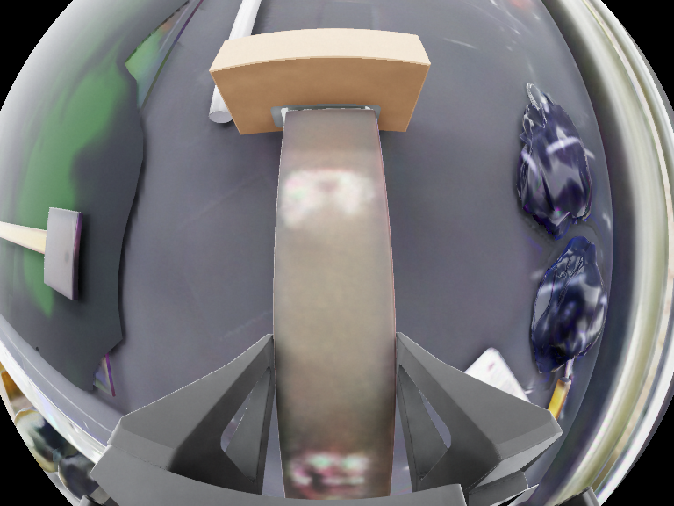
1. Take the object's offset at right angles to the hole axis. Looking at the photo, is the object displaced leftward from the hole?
No

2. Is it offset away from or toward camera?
Toward
